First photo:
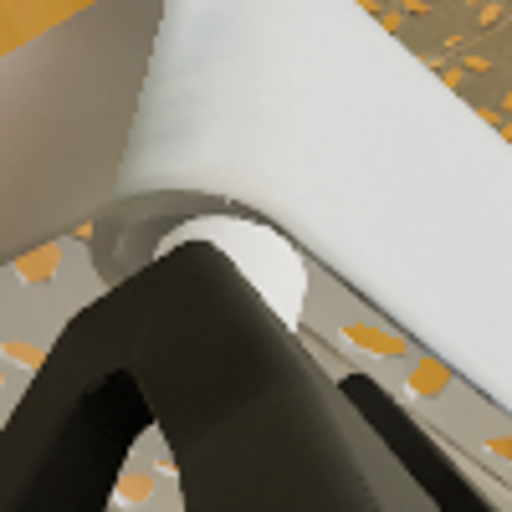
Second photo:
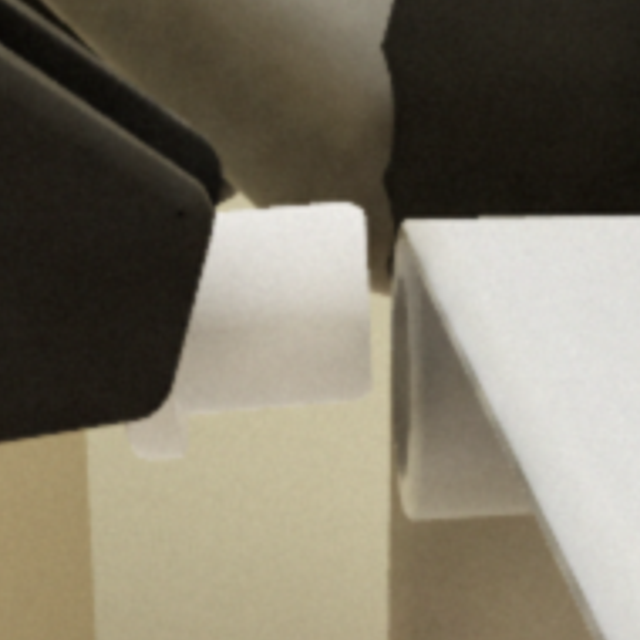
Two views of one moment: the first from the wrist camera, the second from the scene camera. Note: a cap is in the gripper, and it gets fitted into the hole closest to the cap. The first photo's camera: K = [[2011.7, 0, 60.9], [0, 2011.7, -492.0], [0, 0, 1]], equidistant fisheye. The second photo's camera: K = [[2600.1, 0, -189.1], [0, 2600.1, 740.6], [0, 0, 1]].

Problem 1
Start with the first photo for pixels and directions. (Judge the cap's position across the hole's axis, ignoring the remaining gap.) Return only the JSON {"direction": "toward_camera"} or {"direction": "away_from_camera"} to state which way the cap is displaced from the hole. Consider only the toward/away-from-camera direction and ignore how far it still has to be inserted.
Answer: {"direction": "toward_camera"}

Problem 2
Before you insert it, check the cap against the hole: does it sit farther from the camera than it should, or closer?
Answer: Closer

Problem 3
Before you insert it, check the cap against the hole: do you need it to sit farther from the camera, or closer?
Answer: Farther

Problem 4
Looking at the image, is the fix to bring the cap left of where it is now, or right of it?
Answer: The fix is to bring it left.

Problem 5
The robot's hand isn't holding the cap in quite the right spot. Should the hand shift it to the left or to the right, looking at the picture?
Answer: It should shift it to the left.

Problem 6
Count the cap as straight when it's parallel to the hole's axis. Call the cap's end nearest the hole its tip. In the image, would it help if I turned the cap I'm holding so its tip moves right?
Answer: No

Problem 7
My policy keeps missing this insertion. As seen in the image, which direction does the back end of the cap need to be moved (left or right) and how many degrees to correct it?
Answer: Right, 3 degrees

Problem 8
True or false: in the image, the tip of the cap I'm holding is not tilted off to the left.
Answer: True
